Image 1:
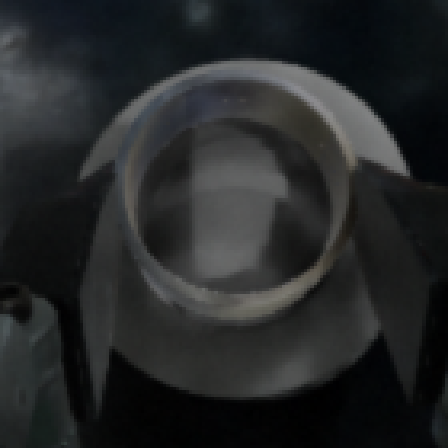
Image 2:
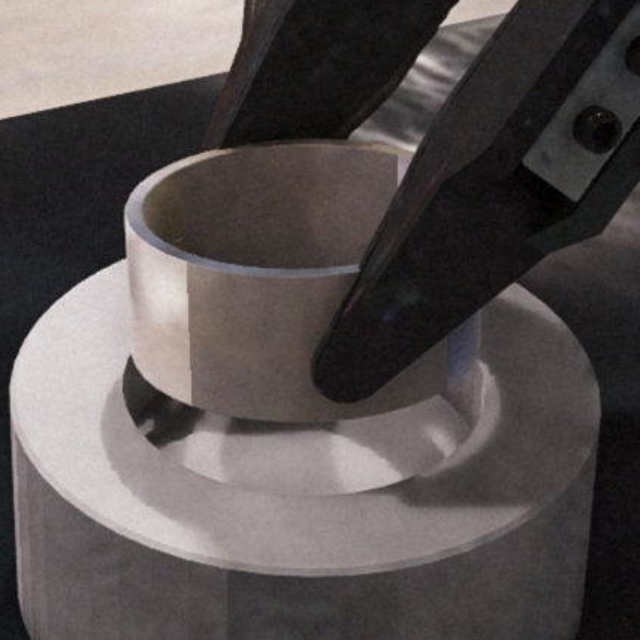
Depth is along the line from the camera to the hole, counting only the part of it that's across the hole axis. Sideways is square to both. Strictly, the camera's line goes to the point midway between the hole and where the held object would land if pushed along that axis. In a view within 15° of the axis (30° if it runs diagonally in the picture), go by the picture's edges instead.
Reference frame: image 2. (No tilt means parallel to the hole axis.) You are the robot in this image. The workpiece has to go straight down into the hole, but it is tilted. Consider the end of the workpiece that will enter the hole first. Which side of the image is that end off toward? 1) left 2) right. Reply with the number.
2

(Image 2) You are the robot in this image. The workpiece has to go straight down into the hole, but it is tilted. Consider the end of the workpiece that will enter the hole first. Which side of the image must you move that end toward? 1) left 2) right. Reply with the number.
1

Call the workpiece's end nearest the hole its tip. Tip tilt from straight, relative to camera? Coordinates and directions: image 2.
10° toward the camera.

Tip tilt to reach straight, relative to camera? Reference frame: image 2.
10° away from the camera.
